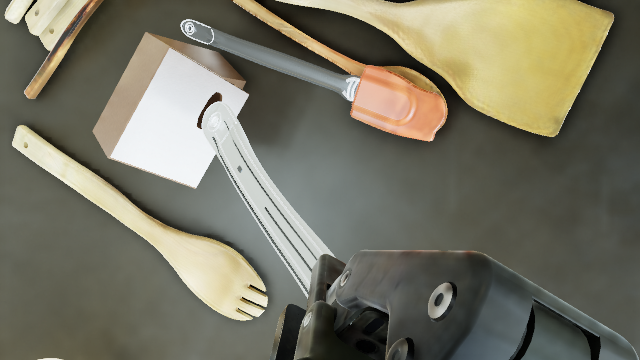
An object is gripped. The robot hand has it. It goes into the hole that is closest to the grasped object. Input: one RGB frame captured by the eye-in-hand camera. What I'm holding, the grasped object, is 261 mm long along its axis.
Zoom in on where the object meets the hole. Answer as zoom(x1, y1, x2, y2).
zoom(190, 50, 320, 180)
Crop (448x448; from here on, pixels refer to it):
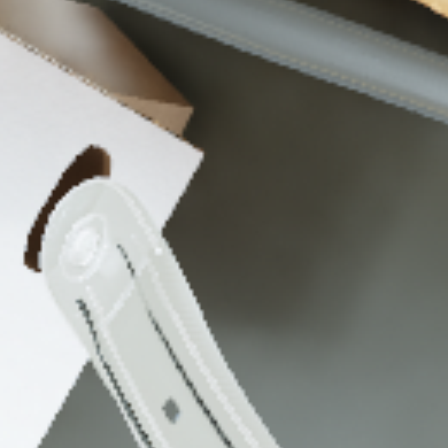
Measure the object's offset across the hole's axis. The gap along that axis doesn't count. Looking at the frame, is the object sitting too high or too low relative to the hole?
Too high
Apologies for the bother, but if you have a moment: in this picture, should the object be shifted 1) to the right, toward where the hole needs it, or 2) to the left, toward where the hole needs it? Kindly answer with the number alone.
1
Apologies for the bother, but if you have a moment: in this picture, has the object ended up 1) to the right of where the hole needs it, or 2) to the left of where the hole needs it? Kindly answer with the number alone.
2
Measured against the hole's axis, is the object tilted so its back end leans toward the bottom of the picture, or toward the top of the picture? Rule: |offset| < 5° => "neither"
Down
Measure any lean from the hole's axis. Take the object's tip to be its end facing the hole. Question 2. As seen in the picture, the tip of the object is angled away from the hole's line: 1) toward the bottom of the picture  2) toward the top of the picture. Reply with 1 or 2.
2
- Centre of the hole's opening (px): (66, 209)
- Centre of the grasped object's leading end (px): (66, 207)
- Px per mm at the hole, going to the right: 5.4
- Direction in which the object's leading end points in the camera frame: [-0.48, -0.59, 0.65]
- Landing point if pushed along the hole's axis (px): (53, 196)
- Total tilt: 12°
